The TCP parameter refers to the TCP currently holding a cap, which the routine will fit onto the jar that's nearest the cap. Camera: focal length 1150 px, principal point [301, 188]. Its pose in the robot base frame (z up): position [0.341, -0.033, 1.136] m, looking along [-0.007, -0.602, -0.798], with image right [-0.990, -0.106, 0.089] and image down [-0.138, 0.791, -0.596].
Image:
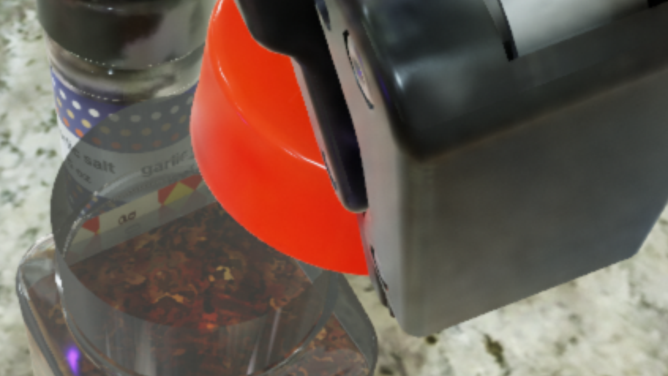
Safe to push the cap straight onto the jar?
No. Swing the cap's back end 7 deg left and 3 deg to the near side, pivoting on its lower end. Shift the cap 25.1 mm left and 7.2 mm to the near side. Then push it straight on.
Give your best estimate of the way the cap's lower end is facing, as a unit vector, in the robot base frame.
[0.12, 0.06, -0.99]
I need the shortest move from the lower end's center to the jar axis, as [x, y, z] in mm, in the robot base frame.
[24.9, 8.0, 0.0]
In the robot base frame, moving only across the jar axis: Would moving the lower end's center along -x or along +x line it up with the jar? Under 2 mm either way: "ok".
+x
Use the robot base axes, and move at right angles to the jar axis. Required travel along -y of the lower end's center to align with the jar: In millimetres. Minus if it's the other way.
-8.0
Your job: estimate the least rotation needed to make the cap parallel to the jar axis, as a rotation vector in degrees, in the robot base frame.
[-3, 7, 0]
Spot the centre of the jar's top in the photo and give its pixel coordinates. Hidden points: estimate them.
[197, 201]
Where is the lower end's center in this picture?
[352, 144]
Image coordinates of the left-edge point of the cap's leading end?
[189, 111]
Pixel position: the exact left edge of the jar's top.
[51, 184]
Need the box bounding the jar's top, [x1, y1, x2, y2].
[49, 91, 342, 328]
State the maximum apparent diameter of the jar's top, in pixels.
293
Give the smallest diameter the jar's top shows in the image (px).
236
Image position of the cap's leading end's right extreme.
[509, 176]
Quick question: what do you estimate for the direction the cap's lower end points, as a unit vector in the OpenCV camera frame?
[-0.21, 0.62, 0.75]
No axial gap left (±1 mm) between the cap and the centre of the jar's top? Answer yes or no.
No
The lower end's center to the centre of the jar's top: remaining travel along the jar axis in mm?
11.4 mm
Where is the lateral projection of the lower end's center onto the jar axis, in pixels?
[199, 160]
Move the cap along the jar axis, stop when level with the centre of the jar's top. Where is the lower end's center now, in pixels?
[344, 184]
